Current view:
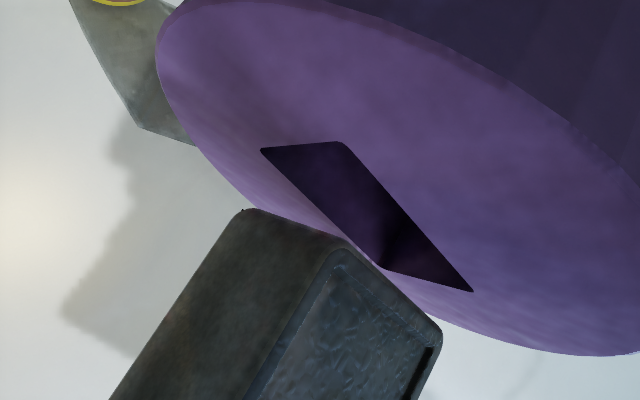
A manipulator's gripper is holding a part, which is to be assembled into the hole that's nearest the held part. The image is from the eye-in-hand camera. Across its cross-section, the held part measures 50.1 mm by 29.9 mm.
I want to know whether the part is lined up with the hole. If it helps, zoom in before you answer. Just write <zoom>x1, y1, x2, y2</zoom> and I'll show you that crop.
<zoom>220, 50, 570, 400</zoom>
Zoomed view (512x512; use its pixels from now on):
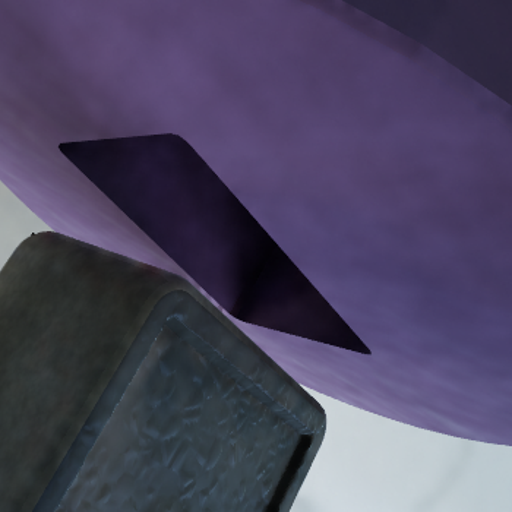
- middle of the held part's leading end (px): [193, 320]
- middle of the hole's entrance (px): [214, 250]
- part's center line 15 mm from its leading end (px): [142, 409]
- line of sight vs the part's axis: 81°
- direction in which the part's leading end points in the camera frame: [0.51, -0.82, 0.26]

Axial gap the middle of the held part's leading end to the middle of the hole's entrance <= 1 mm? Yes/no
no
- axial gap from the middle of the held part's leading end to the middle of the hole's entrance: 11 mm
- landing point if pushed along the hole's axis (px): [226, 264]
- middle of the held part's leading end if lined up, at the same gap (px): [180, 308]

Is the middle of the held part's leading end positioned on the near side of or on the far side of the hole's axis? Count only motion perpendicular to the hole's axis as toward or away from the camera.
far side

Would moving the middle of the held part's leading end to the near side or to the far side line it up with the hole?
near side

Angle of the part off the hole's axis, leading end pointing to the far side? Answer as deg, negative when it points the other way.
-4

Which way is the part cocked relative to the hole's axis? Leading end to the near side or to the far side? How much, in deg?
4° to the near side

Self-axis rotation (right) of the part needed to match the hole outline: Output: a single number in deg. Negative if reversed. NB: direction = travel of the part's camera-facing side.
-8

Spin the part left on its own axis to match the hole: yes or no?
yes
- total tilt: 4°
